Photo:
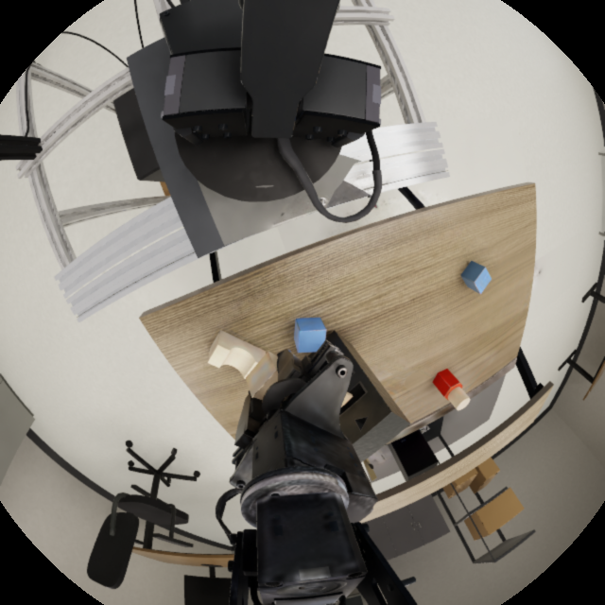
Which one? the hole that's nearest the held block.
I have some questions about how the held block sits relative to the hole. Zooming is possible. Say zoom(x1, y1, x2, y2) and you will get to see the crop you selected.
zoom(230, 330, 410, 510)
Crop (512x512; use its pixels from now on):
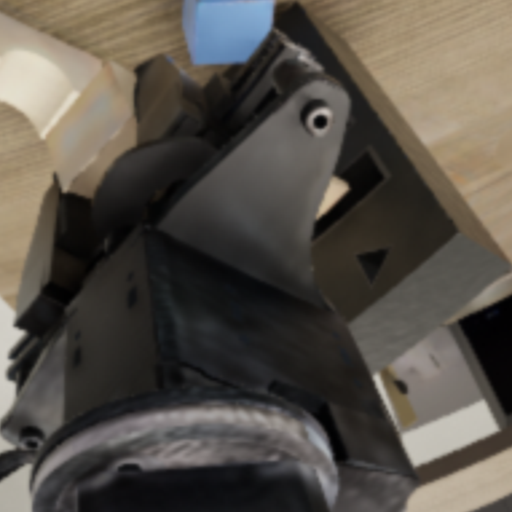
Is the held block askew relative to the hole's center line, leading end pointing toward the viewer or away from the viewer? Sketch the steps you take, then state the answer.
Leading end at (318, 215)
50 mm back along its center line: (205, 176)
If it were straight, that would be at (208, 151)
The difference has a component of 9.1 px toward the viewer
At about 2.1 px/mm, that's 9.1 / 2.1 = 4.3 mm
Its back end leans asin(4.3 / 50) = 5° that way, so its leading end points away from the viewer
=> Away
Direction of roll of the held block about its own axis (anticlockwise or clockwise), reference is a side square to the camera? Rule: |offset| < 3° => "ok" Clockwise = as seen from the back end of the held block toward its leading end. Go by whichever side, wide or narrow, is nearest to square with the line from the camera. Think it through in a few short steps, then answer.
Across its leading end, its midline runs from (288, 243) to (348, 185)
Square to the camera, that would run from (302, 256) to (332, 173)
So it's rolled about 34° clockwise
=> Clockwise
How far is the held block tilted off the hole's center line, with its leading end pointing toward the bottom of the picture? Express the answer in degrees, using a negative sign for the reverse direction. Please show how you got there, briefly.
Leading end at (318, 215)
50 mm back along its center line: (205, 176)
If it were straight, that would be at (208, 151)
The difference has a component of 21.5 px toward the bottom of the picture
At about 3.58 px/mm, that's 21.5 / 3.58 = 6.0 mm
Its back end leans asin(6.0 / 50) = 7° that way, so its leading end points toward the top of the picture
=> -7
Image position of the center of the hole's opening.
(337, 198)
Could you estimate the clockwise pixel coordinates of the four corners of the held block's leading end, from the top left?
(285, 238), (346, 181), (351, 189), (290, 247)
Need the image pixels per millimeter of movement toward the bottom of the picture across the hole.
3.1
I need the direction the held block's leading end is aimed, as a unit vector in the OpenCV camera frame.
[0.71, 0.48, 0.51]
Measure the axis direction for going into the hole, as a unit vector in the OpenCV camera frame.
[0.70, 0.59, 0.41]
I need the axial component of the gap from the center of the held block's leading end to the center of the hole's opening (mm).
4.9
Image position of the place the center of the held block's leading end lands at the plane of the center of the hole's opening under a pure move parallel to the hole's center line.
(327, 220)
